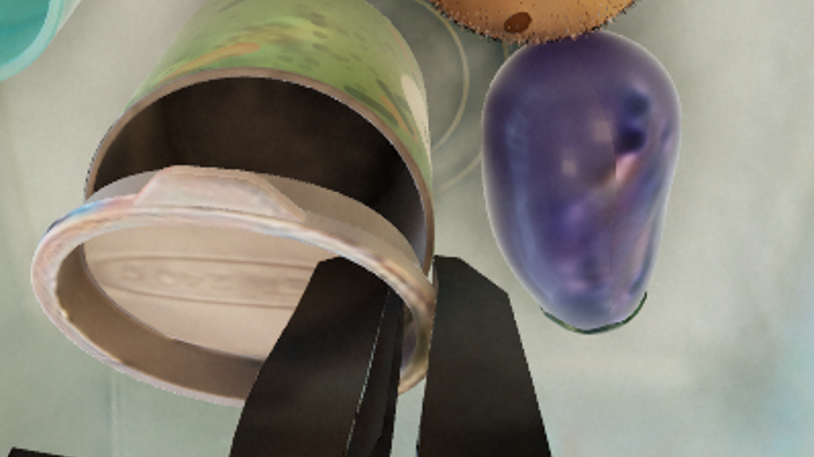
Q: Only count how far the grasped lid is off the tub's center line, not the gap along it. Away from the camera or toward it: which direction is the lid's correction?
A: Away from the camera.

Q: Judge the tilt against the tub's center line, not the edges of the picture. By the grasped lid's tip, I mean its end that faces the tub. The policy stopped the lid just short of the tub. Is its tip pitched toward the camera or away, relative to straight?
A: Its tip is pitched toward the camera.

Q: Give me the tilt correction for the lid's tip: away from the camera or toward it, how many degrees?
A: Away from the camera, 24°

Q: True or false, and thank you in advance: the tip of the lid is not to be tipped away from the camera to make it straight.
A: False
